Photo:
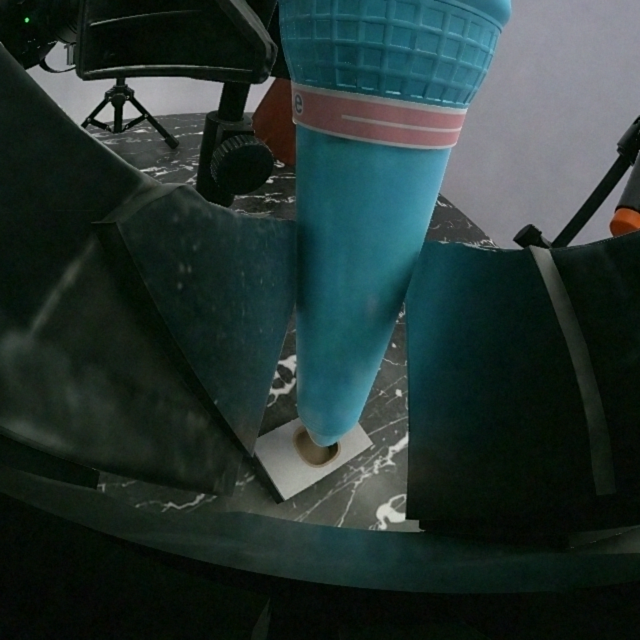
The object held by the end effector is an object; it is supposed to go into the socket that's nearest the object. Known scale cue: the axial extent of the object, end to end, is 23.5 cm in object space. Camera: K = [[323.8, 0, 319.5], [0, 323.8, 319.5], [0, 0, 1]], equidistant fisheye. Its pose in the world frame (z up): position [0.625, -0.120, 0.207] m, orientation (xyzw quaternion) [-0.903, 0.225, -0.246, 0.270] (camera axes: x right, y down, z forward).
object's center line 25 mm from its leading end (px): (327, 417)
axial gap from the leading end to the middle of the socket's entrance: 10.0 mm
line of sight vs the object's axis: 22.2 degrees
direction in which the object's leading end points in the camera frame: [-0.06, 0.67, 0.74]
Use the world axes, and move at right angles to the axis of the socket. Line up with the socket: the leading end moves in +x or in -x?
-x
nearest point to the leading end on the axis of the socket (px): (322, 438)
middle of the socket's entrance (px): (317, 443)
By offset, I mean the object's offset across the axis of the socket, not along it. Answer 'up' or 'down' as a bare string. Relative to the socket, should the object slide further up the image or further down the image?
down
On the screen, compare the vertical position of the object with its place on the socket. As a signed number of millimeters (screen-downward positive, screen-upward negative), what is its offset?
-2.8 mm
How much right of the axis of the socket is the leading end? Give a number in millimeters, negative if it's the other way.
0.9
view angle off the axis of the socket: 25.1 degrees
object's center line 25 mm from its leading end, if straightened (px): (339, 420)
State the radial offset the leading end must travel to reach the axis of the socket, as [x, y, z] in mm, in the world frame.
[-2.3, -1.8, 0.0]
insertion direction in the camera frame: [-0.32, 0.60, 0.73]
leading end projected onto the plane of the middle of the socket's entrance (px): (318, 439)
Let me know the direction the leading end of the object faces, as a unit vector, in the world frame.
[0.19, -0.19, -0.96]
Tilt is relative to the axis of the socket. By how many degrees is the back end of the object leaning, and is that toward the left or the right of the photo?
15.3°, toward the left.
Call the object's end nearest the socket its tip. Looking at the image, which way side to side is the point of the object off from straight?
Right
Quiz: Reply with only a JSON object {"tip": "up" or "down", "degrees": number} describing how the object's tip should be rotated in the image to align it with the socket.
{"tip": "up", "degrees": 2.8}
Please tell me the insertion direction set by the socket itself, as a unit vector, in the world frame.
[0.00, 0.00, -1.00]
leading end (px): (323, 434)
